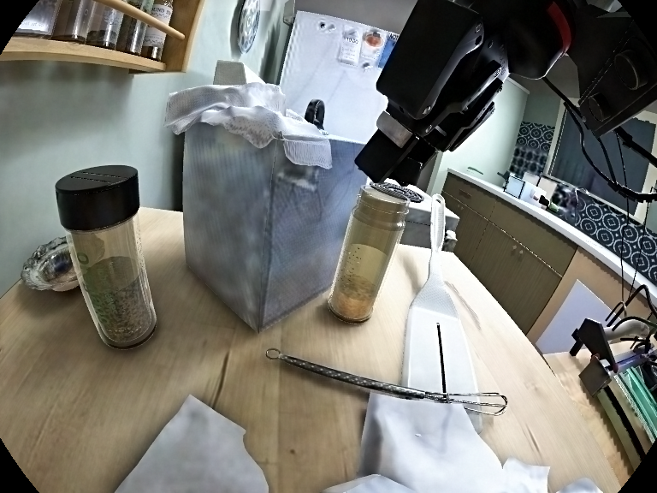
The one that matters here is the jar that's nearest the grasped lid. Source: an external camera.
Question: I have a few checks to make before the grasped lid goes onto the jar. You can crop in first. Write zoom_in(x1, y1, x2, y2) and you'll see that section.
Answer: zoom_in(330, 140, 440, 250)
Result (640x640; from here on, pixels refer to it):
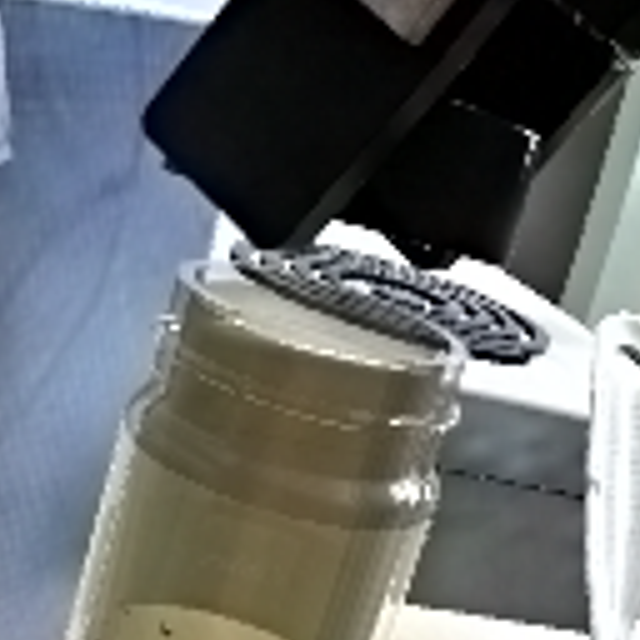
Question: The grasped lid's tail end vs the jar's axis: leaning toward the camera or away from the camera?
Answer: away
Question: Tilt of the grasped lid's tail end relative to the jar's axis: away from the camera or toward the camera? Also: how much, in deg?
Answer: 7 degrees away
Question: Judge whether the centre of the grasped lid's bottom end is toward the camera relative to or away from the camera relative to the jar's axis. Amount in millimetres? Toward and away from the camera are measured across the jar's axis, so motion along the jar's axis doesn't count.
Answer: Can't tell exactly from this view: probably between 11.0 mm toward and 2.0 mm away. I'd look again from closer, or from another side.
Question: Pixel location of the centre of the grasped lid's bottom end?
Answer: (335, 217)
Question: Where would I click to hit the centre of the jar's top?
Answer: (324, 308)
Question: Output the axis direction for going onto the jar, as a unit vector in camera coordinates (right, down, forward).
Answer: [-0.20, 0.88, 0.44]
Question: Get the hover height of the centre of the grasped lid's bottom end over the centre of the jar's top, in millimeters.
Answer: 11.6
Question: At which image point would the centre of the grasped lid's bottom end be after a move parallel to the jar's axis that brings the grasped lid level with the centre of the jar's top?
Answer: (308, 311)
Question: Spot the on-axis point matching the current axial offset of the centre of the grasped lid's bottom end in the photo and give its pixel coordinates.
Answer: (349, 216)
